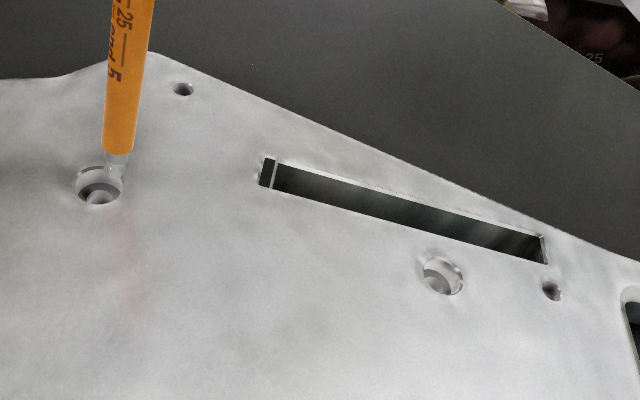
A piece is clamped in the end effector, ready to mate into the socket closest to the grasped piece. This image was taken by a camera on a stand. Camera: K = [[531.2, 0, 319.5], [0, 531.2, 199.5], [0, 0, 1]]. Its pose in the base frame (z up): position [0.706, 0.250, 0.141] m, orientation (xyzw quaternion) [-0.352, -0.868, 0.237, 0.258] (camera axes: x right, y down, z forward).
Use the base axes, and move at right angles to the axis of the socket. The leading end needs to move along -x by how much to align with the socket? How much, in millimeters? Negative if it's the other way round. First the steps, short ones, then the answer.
Move right ≈ -3.8 mm, along [-0.82, 0.57, 0.00]
Move farther from the camera ≈ -2.4 mm, along [-0.57, -0.82, 0.00]
x: -3.8 × -0.82 + -2.4 × -0.57 = 4.5 mm
Final answer: -4.5

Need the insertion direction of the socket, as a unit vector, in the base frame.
[0.00, 0.00, -1.00]

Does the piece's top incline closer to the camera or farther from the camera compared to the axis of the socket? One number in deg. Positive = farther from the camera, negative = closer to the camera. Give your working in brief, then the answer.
If it were straight, the piece would be seen about 39° from end-on
It's seen about 42° from end-on
Its top leans 42 - 39 = 3° farther from the camera, so its leading end points closer to the camera
Final answer: +3

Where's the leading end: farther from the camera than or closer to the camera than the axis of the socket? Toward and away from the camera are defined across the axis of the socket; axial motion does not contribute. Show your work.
Leading end at [114, 174], socket at [99, 184]
Gap along the axis ≈ 1.4 mm
Pushed straight in, it lands at [114, 177]
Its miss has a component of 7.1 px farther from the camera
Scale that way ≈ 2.92 px/mm
Offset = 7.1 / 2.92 = 2.4 mm
Final answer: Farther

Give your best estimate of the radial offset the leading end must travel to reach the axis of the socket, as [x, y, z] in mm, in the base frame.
[4.5, -0.2, 0.0]
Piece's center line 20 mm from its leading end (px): [120, 119]
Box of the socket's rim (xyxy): [74, 167, 122, 202]
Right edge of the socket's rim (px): [123, 184]
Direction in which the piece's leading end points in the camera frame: [-0.35, 0.63, 0.70]
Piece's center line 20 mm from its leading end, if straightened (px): [113, 121]
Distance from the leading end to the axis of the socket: 4.5 mm
